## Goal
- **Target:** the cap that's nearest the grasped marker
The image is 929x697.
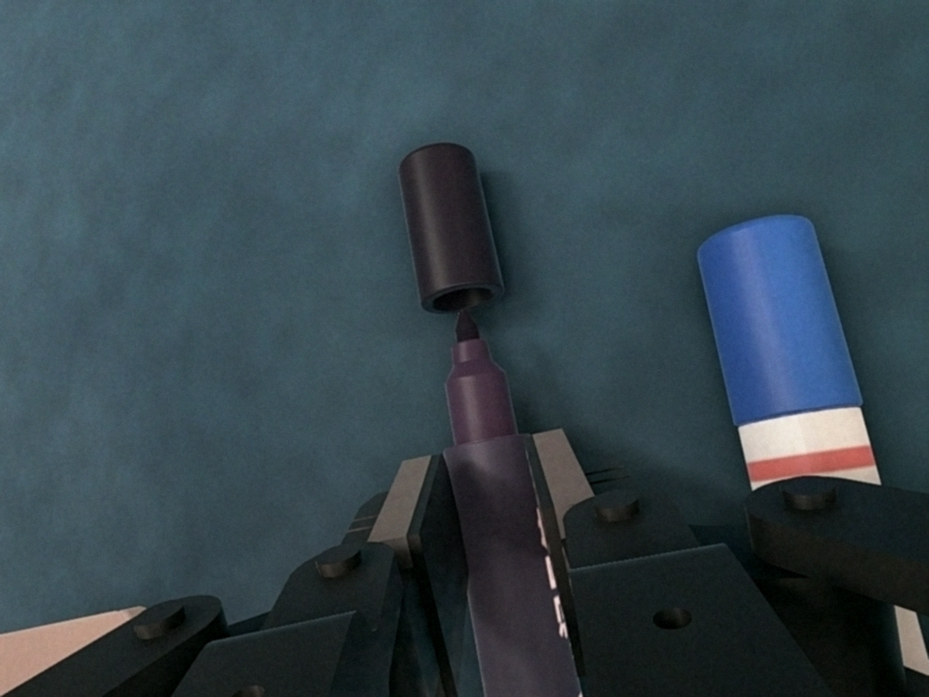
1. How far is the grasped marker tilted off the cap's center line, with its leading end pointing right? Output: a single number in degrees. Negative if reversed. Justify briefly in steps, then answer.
Leading end at (463, 310)
50 mm back along its center line: (511, 577)
If it were straight, that would be at (514, 578)
The difference has a component of 2.7 px left
At about 5.64 px/mm, that's 2.7 / 5.64 = 0.5 mm
Its tail end leans asin(0.5 / 50) = 1° that way, so its leading end points right
So: 1
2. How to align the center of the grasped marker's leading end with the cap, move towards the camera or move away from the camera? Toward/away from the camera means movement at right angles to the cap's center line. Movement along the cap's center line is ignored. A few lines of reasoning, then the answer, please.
Leading end at (463, 310), cap at (462, 299)
Gap along the axis ≈ 4.9 mm
Pushed straight in, it lands at (458, 287)
Its miss has a component of 12.9 px towards the camera
Scale that way ≈ 1.65 px/mm
Offset = 12.9 / 1.65 = 7.8 mm
So: Away
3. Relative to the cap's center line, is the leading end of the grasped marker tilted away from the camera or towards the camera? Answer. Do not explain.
Towards
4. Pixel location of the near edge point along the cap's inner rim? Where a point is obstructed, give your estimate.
(460, 289)
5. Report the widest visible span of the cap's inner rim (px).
61 px
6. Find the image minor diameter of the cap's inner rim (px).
20 px
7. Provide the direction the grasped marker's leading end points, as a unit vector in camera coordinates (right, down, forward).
[-0.17, -0.97, 0.19]
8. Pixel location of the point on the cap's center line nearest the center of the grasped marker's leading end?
(466, 322)
